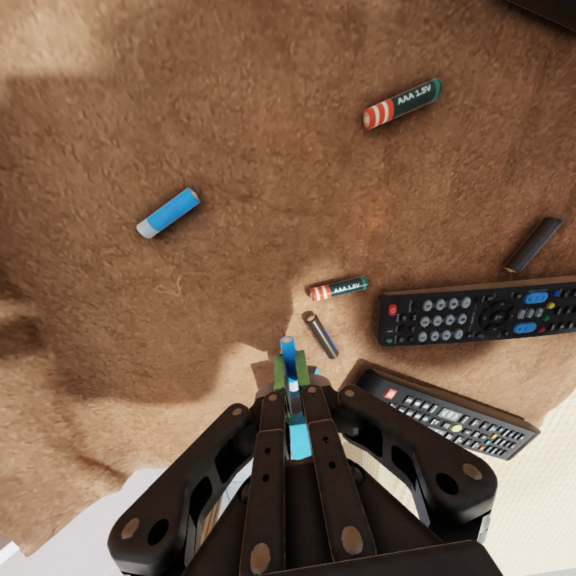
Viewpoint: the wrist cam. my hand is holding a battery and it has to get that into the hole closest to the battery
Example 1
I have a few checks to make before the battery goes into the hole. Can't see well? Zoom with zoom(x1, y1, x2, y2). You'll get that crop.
zoom(250, 320, 350, 420)
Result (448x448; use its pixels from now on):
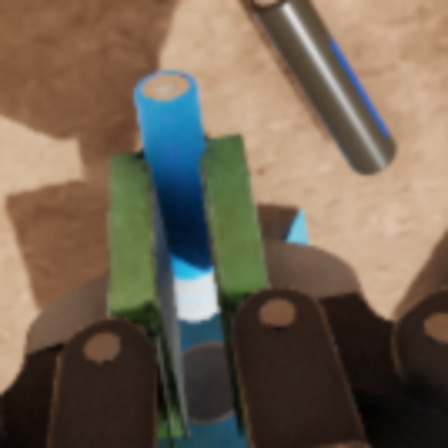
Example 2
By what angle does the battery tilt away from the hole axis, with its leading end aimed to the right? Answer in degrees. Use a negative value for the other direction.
-4
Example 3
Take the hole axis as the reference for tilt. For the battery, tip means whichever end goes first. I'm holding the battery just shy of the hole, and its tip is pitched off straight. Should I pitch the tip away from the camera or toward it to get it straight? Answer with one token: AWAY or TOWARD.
AWAY
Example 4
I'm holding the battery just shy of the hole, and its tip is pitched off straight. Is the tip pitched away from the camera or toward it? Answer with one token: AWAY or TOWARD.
TOWARD
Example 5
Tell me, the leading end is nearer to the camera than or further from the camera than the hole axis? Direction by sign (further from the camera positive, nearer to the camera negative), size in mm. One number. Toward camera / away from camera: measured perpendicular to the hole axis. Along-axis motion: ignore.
8
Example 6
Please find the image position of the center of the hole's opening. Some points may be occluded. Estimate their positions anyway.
(208, 381)
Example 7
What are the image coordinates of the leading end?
(196, 299)
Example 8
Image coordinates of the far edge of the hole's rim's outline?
(200, 347)
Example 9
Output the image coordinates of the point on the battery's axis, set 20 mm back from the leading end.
(182, 205)
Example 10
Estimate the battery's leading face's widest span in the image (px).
59
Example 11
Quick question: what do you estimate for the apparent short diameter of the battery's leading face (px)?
45
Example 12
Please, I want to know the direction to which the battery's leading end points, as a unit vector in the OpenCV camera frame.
[0.13, 0.94, 0.30]
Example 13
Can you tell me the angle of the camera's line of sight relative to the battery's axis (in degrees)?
46
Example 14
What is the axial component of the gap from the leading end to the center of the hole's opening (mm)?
9
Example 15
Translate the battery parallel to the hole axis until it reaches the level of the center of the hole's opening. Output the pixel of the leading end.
(206, 338)
